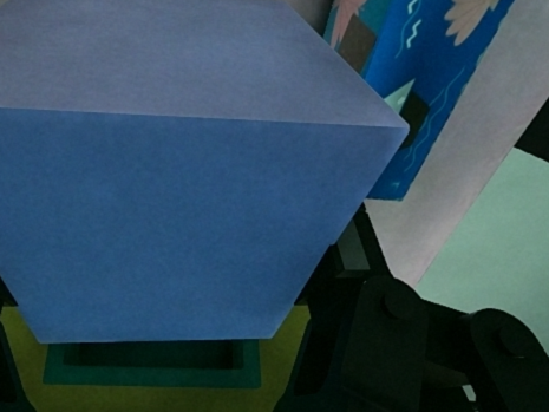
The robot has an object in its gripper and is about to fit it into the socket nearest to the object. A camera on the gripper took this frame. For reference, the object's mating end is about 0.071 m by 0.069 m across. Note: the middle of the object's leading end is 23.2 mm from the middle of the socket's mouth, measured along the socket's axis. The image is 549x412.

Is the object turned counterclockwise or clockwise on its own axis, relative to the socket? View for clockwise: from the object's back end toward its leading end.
counterclockwise
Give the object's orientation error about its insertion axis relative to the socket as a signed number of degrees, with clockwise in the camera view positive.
-3°
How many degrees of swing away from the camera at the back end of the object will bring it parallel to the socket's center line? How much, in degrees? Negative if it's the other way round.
-18
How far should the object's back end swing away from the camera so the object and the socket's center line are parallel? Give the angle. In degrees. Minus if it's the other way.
-18
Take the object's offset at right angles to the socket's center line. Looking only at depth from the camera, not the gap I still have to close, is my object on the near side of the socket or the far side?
It's on the far side.
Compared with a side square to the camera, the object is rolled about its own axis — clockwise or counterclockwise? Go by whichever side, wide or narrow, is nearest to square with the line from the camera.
clockwise
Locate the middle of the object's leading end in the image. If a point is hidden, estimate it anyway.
(158, 248)
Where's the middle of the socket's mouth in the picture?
(158, 276)
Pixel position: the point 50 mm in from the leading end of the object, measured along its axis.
(155, 123)
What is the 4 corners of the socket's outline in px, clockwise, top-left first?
(87, 199), (236, 206), (244, 369), (61, 365)
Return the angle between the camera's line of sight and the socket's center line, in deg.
16°
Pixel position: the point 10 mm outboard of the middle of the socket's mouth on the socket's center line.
(158, 269)
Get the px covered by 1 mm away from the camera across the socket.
2.3
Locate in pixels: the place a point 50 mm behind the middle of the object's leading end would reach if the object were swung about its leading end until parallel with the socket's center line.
(155, 169)
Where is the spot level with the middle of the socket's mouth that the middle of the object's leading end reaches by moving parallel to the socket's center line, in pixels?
(159, 268)
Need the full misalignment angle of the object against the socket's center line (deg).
18°
